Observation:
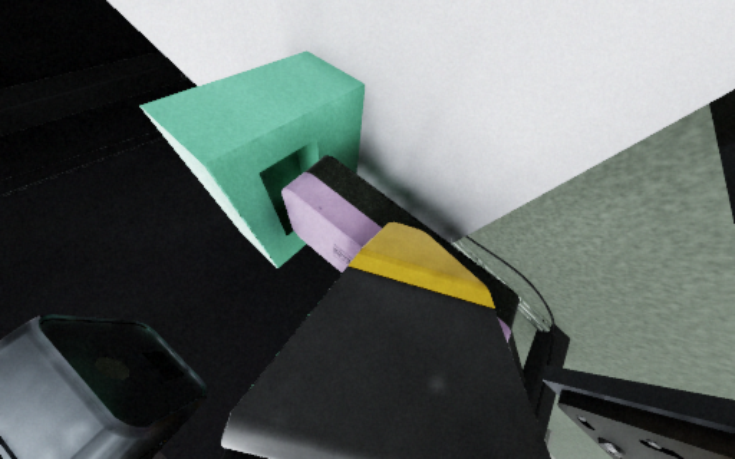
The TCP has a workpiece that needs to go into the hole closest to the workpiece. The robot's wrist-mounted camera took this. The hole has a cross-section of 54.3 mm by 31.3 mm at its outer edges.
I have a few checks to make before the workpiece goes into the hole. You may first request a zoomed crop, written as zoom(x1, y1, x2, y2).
zoom(220, 90, 390, 260)
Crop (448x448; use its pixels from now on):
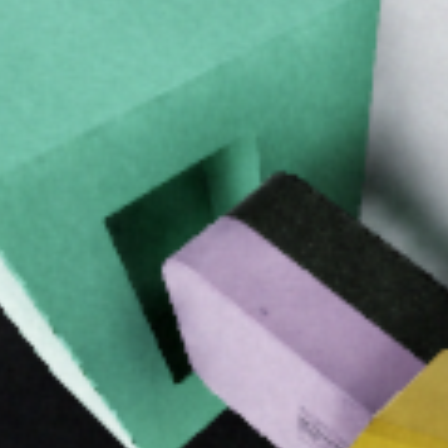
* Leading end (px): (223, 276)
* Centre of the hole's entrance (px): (209, 275)
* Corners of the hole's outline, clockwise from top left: (101, 217), (254, 127), (273, 309), (176, 386)
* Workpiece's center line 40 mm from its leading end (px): (374, 397)
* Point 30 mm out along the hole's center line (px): (315, 363)
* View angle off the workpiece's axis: 64 degrees
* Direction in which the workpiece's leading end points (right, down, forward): [-0.78, -0.61, 0.14]
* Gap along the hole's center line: 2.4 mm
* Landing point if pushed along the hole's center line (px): (215, 269)
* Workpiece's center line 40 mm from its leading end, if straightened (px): (369, 397)

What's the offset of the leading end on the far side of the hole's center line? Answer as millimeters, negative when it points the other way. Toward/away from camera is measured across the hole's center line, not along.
0.0

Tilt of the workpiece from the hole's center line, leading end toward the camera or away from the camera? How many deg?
Toward, 6 degrees

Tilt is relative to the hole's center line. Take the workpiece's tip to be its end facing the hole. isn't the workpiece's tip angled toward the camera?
yes

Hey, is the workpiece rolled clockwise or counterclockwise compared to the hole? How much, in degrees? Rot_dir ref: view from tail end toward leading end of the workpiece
Counterclockwise, 1 degree

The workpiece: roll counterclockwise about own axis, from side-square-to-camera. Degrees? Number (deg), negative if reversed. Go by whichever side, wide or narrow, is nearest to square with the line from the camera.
-24
